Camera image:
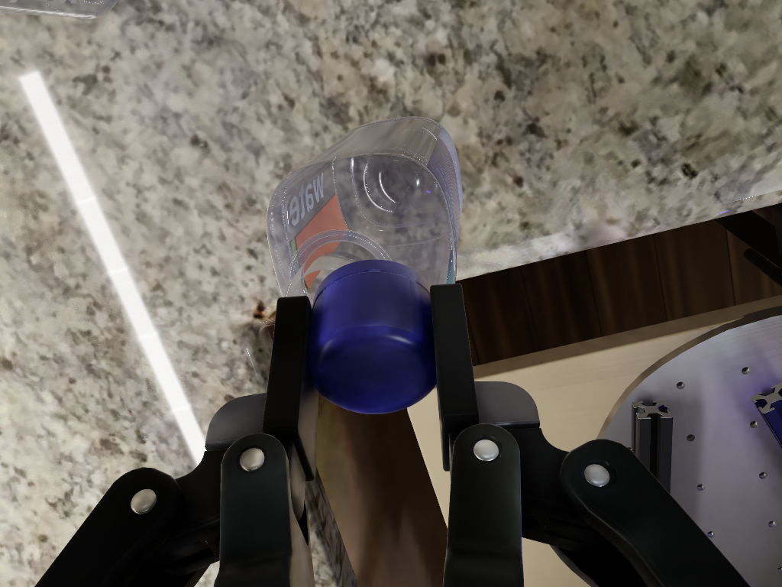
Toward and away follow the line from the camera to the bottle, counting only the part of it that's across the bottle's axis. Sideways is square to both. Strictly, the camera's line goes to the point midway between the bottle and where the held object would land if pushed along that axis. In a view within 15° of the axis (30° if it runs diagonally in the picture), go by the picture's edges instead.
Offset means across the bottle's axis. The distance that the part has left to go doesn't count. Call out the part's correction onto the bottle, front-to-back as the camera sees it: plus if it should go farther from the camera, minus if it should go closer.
+10.8 mm
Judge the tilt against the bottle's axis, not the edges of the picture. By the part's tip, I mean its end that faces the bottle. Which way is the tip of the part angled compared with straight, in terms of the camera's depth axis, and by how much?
Toward the camera, 15°
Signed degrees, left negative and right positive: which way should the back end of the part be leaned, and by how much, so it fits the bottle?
-15°
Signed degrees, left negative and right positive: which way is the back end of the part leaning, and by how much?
+15°
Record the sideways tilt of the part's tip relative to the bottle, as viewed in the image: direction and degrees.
Left, 15°
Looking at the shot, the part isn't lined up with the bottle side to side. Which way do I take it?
Left
